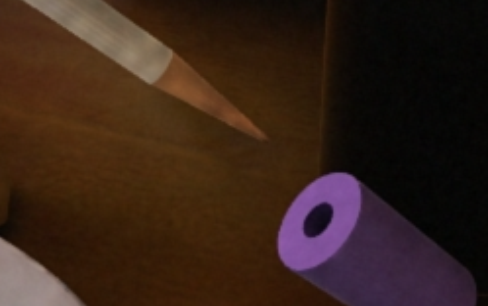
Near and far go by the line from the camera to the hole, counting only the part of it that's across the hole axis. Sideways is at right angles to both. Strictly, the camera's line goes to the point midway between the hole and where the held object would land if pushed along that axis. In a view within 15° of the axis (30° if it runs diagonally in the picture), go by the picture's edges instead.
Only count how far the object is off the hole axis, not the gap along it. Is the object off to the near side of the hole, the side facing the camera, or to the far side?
near
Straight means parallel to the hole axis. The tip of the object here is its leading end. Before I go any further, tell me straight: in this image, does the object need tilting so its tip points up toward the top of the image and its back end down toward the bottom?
No
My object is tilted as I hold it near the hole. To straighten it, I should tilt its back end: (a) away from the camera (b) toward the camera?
b
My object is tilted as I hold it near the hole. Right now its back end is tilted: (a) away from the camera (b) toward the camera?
a
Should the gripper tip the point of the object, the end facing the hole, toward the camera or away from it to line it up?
Away from it
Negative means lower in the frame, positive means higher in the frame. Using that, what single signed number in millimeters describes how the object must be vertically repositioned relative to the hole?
-6 mm
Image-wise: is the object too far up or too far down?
Too far up
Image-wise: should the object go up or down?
Down
